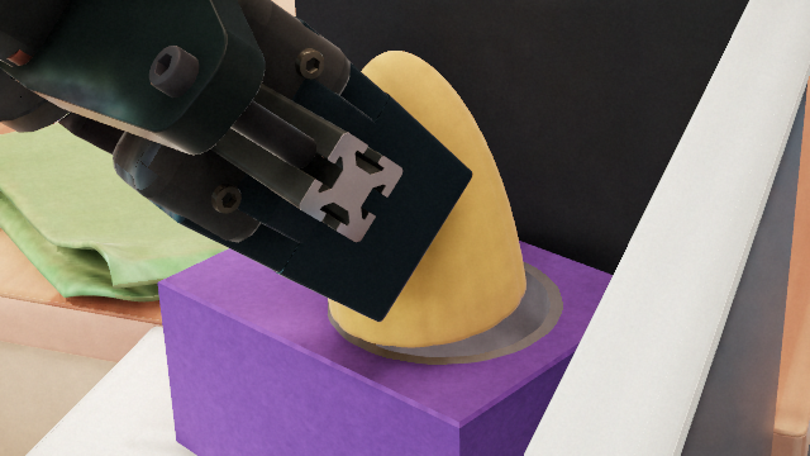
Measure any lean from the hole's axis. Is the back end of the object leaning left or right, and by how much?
Left, 5°

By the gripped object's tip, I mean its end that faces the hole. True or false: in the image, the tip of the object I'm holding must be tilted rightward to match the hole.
False

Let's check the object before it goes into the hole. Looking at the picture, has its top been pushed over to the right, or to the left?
Left

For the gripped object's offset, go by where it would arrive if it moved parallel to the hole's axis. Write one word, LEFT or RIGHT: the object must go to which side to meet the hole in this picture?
RIGHT

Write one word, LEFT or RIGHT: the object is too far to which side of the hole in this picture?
LEFT

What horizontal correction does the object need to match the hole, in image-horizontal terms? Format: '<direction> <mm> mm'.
right 2.8 mm

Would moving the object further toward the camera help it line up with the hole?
No

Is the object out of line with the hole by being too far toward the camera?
Yes

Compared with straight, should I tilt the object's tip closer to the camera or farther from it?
Closer to the camera.

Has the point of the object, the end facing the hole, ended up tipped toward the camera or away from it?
Away from it
